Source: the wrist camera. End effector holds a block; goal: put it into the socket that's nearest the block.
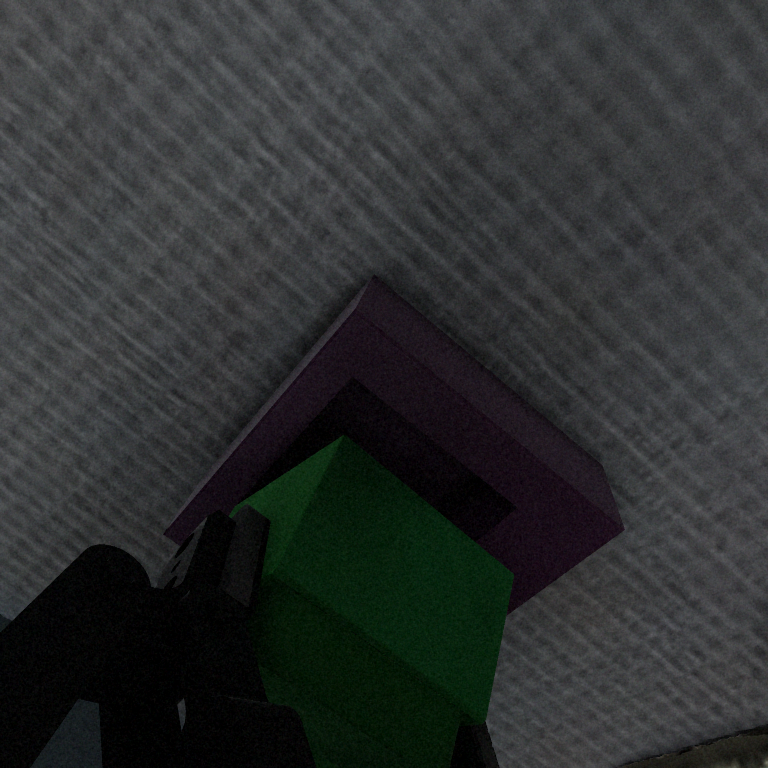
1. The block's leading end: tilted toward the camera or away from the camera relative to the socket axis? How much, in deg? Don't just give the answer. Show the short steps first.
If it were straight, the block would be seen about 40° from end-on
It's seen about 59° from end-on
Its back end leans 59 - 40 = 19° away from the camera, so its leading end points toward the camera
Answer: toward, 19°
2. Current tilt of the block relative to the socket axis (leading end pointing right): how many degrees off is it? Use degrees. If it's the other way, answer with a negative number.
8
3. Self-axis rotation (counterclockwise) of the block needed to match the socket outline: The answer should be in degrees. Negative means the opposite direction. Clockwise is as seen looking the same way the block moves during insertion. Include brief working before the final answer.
Across its leading end, its midline runs from [283, 474] to [441, 596]
Matched to the socket, that would run from [278, 477] to [446, 594]
So it's rolled about 5° clockwise
Answer: 5
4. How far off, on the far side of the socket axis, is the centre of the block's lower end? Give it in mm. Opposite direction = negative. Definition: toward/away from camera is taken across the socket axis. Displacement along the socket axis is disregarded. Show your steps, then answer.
Leading end at [365, 538], socket at [372, 505]
Gap along the axis ≈ 14.4 mm
Pushed straight in, it lands at [372, 507]
Its miss has a component of 1.4 px away from the camera
Scale that way ≈ 2.67 px/mm
Offset = 1.4 / 2.67 = 0.5 mm
Answer: 0.5
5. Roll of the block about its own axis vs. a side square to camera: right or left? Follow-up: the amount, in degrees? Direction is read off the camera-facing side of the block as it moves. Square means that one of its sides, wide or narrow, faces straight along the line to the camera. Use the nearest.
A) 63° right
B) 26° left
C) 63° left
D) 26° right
D
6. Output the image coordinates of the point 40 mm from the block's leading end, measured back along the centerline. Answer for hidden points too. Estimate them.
[309, 675]
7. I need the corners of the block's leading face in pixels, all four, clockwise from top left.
[234, 505], [344, 433], [515, 575], [381, 614]
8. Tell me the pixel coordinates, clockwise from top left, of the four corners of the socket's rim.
[352, 376], [517, 507], [388, 612], [236, 504]
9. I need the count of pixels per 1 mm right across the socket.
3.3
